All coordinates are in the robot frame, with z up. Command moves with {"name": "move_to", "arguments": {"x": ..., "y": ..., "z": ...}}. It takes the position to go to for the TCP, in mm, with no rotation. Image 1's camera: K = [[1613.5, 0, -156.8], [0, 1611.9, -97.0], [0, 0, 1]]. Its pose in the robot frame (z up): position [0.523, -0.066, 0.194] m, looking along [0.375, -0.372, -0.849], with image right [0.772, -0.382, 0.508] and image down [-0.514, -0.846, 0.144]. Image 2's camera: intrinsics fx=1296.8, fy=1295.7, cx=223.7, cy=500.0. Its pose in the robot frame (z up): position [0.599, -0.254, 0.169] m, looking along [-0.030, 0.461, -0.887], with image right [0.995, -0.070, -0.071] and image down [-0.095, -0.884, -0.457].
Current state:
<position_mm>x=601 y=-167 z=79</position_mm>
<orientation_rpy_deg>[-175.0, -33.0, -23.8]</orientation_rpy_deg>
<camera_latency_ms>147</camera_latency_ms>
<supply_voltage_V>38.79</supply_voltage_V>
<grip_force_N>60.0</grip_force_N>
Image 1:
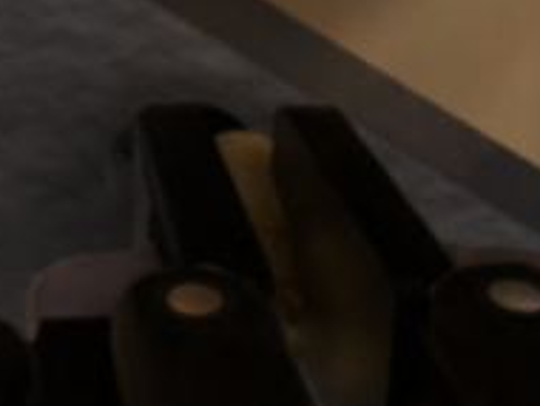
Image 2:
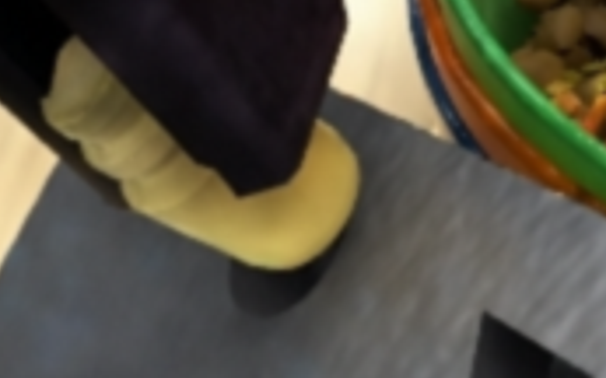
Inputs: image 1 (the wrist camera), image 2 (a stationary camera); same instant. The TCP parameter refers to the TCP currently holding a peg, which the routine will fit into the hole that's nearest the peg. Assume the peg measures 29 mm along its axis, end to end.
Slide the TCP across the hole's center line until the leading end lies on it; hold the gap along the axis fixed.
{"name": "move_to", "arguments": {"x": 597, "y": -166, "z": 75}}
